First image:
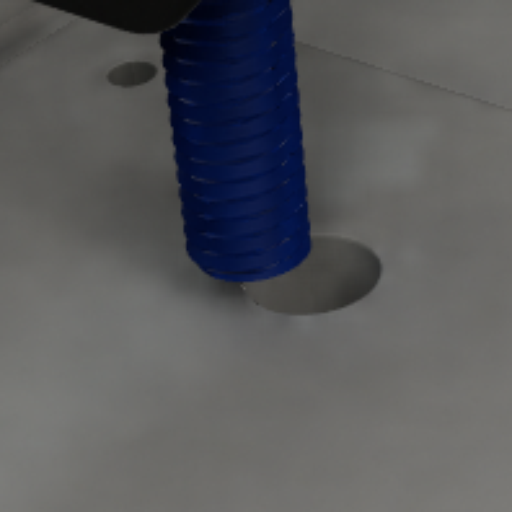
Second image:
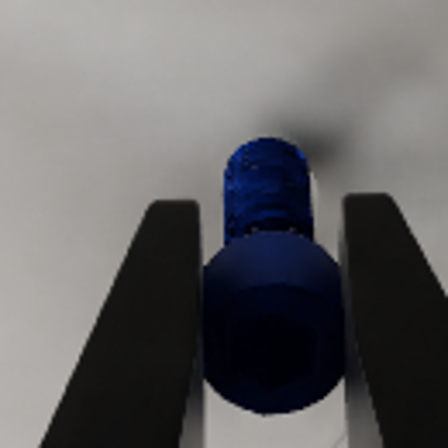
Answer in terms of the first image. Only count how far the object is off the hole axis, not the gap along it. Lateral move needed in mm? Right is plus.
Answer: 3.9 mm
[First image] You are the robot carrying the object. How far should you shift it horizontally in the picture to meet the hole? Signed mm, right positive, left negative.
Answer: +3.9 mm
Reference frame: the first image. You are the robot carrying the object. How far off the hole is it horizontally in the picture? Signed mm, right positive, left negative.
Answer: -3.9 mm
